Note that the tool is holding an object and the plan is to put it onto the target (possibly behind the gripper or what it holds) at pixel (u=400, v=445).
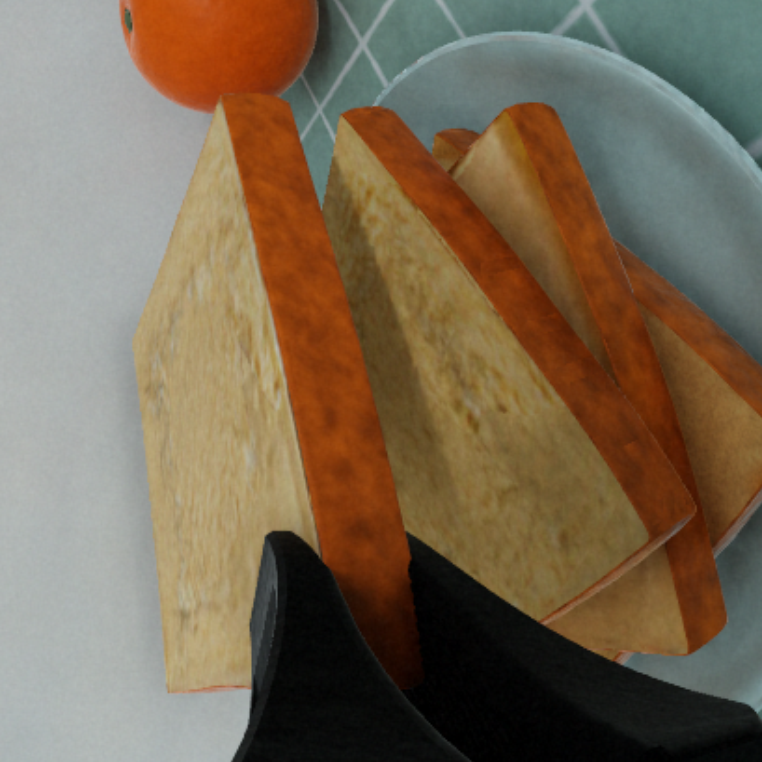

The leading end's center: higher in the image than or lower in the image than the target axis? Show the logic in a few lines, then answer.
Leading end at [256, 442], target at [400, 445]
Gap along the axis ≈ 34.9 mm
Pushed straight on, it lands at [379, 404]
Its miss has a component of 46.4 px toward the top of the picture
Scale that way ≈ 4.03 px/mm
Offset = 46.4 / 4.03 = 11.5 mm
Final answer: higher
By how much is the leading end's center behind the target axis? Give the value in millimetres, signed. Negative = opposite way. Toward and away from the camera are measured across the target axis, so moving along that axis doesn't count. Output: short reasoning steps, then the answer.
Leading end at [256, 442], target at [400, 445]
Gap along the axis ≈ 34.9 mm
Pushed straight on, it lands at [379, 404]
Its miss has a component of 7.3 px away from the viewer
Scale that way ≈ 2.03 px/mm
Offset = 7.3 / 2.03 = 3.6 mm
Final answer: +3.6
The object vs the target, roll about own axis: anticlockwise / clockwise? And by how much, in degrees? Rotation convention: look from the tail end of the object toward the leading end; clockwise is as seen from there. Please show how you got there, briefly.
Across its leading end, its midline runs from [220, 241] to [289, 686]
Matched to the target, that would run from [207, 275] to [315, 677]
So it's rolled about 15° clockwise
Final answer: 15° clockwise
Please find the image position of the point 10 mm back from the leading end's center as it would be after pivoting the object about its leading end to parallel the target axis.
[217, 455]
